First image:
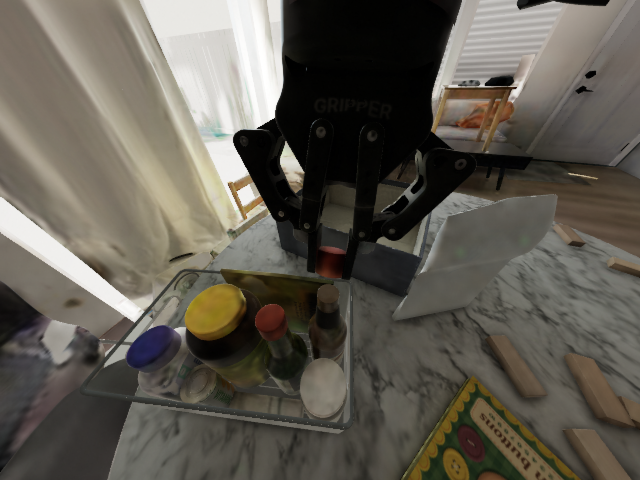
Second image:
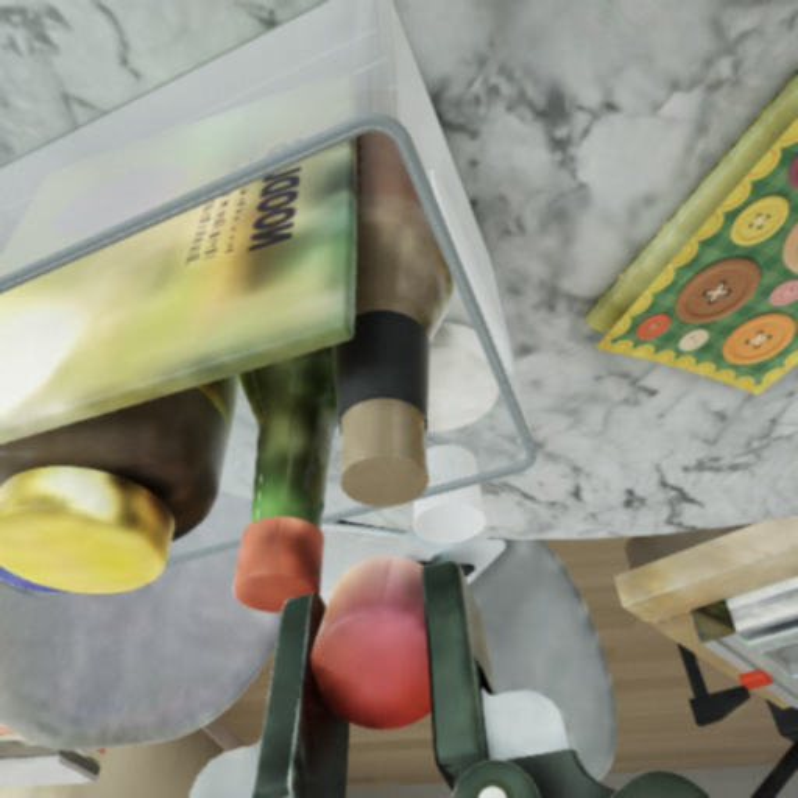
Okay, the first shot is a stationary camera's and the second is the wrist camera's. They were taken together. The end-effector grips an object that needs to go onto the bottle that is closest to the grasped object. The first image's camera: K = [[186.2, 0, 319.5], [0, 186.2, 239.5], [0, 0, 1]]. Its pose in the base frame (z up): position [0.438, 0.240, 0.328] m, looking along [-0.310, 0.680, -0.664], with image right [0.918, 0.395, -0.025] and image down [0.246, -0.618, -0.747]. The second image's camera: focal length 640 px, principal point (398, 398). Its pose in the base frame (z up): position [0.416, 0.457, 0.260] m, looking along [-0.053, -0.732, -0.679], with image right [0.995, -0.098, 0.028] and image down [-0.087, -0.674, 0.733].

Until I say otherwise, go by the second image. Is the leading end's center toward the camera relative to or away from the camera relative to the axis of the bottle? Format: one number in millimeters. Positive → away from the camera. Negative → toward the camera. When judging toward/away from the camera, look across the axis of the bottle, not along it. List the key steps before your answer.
The second image: leading end at (389, 610), bottle at (384, 482)
The first image: leading end at (329, 272), bottle at (328, 293)
Let g be the gap along the axis, d the offset away from the second image's camera, and s the offset to the right in the second image
s ≈ 0.7 mm
In the second image it looks 25.8 mm out along the axis: 0.82 g + 0.58 d = 25.8
In the first image it looks 17.0 mm out along the axis: 0.54 g - 0.75 d - 0.38 s = 17.0
Solving: g = 31.6 mm, d = -0.2 mm
Final answer: -0.2
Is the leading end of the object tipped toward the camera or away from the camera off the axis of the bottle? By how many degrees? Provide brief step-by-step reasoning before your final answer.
If it were straight, the object would be seen about 65° from end-on
It's seen about 34° from end-on
Its tail end leans 65 - 34 = 31° toward the camera, so its leading end points away from the camera
Final answer: 31° away
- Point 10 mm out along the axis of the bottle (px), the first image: (328, 287)
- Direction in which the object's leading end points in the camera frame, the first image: [-0.16, 0.97, 0.19]
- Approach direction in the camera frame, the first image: [0.02, 0.75, 0.66]
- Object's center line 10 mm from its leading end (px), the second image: (385, 640)
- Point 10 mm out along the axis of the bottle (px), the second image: (385, 518)
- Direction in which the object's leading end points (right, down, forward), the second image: [0.06, -0.26, 0.96]
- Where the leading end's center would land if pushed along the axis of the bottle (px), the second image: (387, 482)
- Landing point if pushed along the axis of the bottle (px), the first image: (329, 293)
